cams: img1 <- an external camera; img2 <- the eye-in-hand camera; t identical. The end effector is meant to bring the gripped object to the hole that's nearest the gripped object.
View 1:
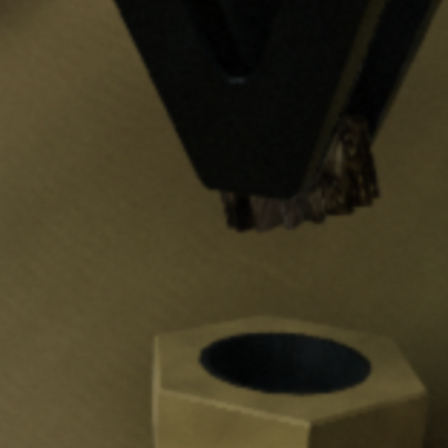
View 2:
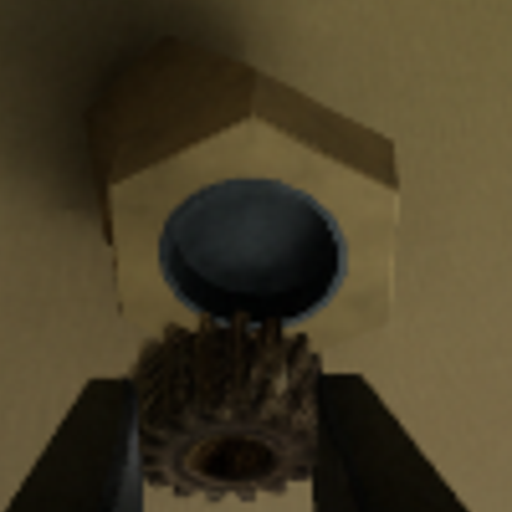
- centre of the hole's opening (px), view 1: (285, 361)
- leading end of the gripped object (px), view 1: (303, 209)
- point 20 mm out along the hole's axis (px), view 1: (295, 220)
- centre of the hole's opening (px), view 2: (252, 258)
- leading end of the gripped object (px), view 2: (225, 368)
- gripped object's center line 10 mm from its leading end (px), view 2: (227, 450)
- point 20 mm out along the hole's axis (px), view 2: (242, 365)
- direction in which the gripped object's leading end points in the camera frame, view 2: [-0.04, -0.71, 0.70]
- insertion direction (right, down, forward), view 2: [0.05, -0.51, 0.86]
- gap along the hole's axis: 21.2 mm
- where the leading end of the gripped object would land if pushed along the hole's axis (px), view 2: (238, 254)
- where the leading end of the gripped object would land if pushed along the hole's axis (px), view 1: (293, 358)
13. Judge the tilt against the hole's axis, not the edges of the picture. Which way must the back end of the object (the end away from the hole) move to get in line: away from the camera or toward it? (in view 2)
Toward it
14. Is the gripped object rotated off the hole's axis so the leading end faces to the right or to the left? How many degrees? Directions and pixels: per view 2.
left, 6°
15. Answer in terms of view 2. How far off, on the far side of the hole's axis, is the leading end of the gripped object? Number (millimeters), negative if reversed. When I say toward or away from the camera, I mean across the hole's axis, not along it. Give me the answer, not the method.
-0.3
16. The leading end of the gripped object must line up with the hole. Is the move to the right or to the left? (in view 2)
right
